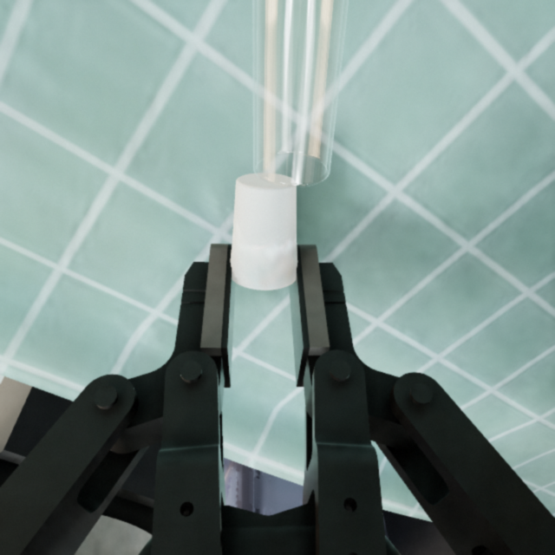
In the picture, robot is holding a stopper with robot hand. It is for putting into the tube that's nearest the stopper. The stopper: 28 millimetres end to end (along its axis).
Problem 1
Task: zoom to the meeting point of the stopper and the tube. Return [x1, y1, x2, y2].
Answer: [140, 110, 360, 330]
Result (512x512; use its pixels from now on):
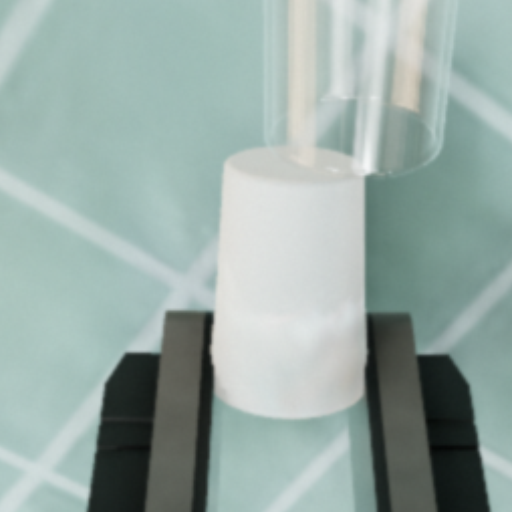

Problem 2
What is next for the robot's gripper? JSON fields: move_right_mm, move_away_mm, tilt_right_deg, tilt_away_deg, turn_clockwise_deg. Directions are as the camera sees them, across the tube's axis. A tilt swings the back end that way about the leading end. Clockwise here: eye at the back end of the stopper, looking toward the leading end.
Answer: {"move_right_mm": 6.5, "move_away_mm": 0.2, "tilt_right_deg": 0, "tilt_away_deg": 12, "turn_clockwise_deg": 0}
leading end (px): (294, 161)
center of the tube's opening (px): (353, 137)
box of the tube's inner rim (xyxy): [271, 103, 434, 176]
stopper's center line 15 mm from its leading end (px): (291, 285)
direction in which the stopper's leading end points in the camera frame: [0.04, -0.89, -0.45]
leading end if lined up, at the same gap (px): (351, 163)
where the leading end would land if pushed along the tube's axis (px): (294, 136)
